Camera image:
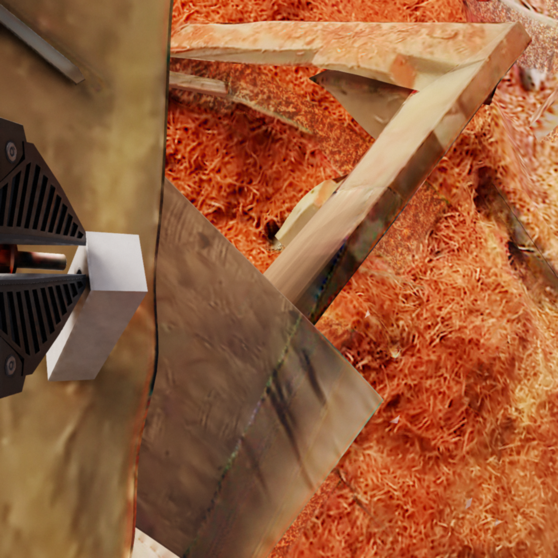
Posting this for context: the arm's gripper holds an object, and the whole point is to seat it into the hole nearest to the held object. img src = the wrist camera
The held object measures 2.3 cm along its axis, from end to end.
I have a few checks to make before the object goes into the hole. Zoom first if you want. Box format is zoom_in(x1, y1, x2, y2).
zoom_in(0, 220, 130, 350)
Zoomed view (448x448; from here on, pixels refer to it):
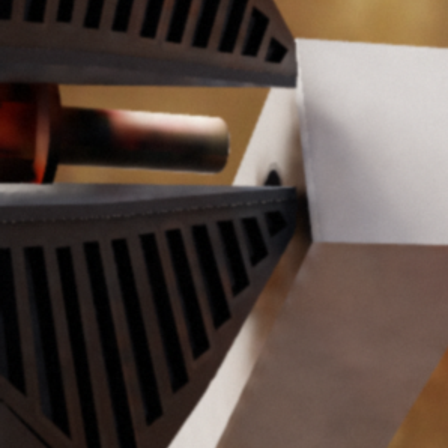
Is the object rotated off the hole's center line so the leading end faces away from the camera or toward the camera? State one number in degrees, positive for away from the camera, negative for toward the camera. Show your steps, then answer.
Leading end at [222, 146]
10 mm back along its center line: [119, 141]
If it were straight, that would be at [115, 141]
The difference has a component of 2.5 px toward the camera
At about 1.79 px/mm, that's 2.5 / 1.79 = 1.4 mm
Its rear end leans asin(1.4 / 10) = 8° that way, so its leading end points away from the camera
Final answer: 8
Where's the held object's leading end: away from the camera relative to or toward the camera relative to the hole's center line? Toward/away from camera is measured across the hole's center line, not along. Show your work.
Leading end at [222, 146], hole at [270, 218]
Gap along the axis ≈ 3.9 mm
Pushed straight in, it lands at [262, 148]
Its miss has a component of 10.7 px away from the camera
Scale that way ≈ 2.34 px/mm
Offset = 10.7 / 2.34 = 4.6 mm
Final answer: Away
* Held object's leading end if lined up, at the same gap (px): [229, 217]
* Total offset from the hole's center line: 8.3 mm
